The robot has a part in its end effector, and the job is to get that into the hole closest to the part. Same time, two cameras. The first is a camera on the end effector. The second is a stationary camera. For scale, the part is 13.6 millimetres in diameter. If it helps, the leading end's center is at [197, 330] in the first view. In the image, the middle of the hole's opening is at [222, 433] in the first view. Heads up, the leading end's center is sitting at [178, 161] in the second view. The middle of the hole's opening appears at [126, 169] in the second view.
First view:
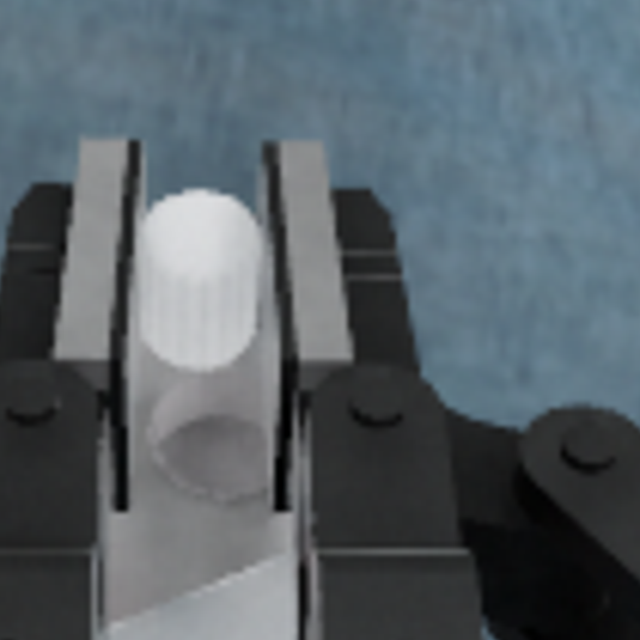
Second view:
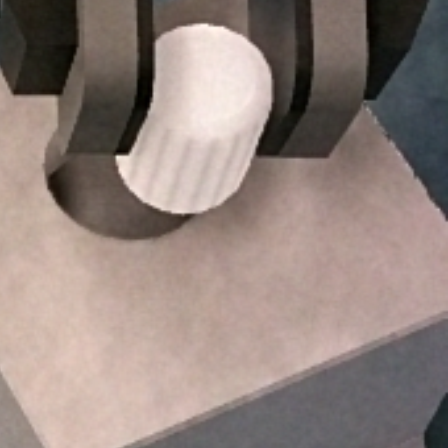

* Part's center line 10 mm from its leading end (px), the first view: [198, 276]
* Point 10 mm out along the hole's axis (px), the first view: [225, 391]
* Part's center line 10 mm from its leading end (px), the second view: [193, 117]
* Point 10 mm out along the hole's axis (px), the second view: [138, 121]
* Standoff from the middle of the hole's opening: 13.0 mm
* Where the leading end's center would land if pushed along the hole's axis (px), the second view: [161, 222]
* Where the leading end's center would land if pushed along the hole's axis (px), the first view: [195, 386]
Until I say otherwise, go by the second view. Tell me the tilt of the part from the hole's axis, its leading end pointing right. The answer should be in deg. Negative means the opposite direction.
-1
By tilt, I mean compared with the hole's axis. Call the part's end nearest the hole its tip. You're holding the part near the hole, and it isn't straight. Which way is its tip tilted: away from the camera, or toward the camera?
away
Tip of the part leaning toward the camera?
No
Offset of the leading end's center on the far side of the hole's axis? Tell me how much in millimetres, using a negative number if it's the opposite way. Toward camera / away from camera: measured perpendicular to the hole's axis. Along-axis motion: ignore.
-5.7
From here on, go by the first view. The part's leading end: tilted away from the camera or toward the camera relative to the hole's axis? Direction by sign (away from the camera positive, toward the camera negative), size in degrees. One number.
-5
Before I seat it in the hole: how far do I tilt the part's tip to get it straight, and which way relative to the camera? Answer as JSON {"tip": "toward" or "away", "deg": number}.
{"tip": "away", "deg": 5}
